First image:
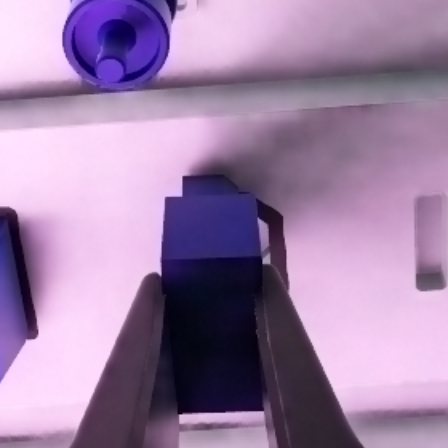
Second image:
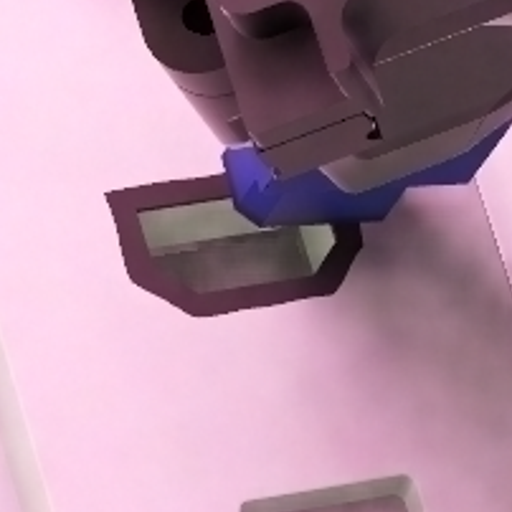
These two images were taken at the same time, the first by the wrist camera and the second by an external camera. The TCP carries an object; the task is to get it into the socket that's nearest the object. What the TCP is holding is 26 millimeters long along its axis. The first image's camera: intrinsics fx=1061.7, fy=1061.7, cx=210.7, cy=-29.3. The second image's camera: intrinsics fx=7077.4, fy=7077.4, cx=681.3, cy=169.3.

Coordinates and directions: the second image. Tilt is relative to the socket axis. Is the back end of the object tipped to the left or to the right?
right
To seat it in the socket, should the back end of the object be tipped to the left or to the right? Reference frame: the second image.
left
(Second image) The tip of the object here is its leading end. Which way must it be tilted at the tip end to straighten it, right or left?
right
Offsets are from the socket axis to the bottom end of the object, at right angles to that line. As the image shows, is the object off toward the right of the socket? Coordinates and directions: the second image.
Yes
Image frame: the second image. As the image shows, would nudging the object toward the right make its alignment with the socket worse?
Yes
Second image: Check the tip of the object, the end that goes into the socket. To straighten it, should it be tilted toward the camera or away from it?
Away from it
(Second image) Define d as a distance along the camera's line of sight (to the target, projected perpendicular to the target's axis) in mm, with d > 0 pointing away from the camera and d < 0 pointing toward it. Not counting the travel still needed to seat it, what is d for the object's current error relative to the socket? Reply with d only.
7.0
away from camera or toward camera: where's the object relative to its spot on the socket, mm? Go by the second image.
away from camera, 7.0 mm
